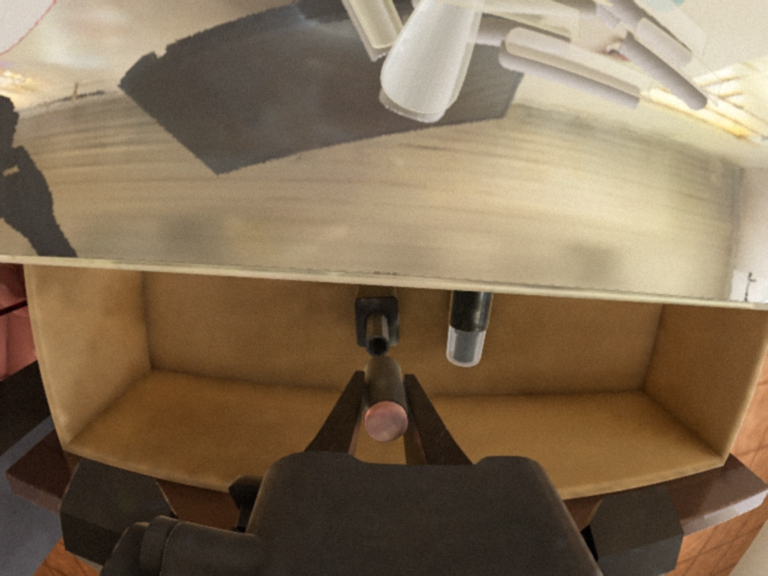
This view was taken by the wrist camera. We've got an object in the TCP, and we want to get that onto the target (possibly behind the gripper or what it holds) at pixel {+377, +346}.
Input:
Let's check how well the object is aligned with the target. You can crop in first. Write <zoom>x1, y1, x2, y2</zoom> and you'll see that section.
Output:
<zoom>330, 300, 460, 430</zoom>
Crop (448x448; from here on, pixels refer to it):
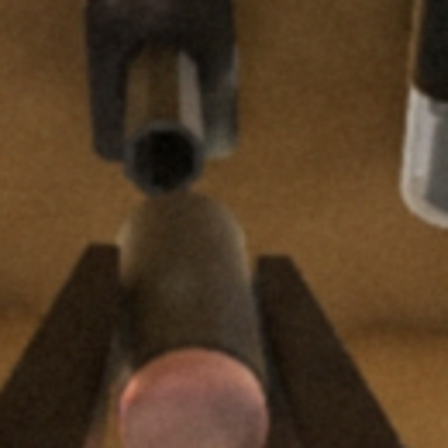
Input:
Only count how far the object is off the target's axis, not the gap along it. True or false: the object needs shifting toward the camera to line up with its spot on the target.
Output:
True
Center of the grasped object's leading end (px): [180, 249]
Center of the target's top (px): [163, 159]
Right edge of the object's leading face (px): [244, 246]
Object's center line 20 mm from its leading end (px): [185, 315]
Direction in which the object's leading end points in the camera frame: [-0.03, -0.20, 0.98]
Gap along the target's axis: 24.5 mm
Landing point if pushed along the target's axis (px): [177, 180]
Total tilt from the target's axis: 2°
